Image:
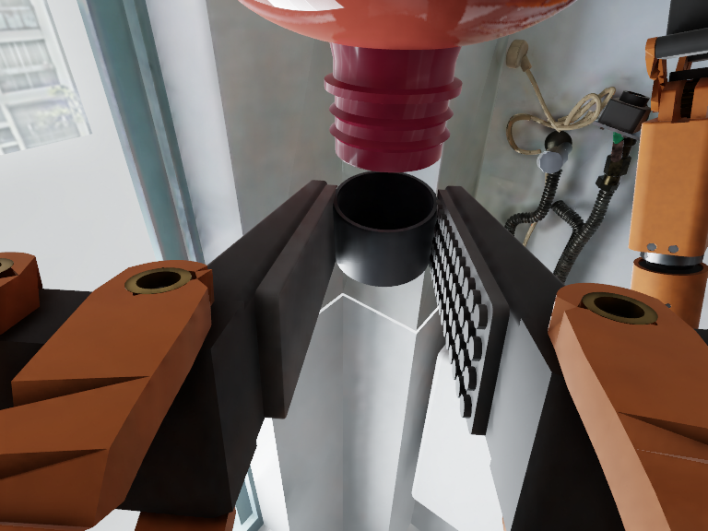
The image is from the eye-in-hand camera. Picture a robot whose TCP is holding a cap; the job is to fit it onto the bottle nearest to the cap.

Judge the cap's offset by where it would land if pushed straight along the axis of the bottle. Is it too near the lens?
No

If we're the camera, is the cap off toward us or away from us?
away from us

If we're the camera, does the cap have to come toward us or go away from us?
toward us

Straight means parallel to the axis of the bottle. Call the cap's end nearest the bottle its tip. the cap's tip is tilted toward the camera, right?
yes

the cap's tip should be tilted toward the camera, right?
no
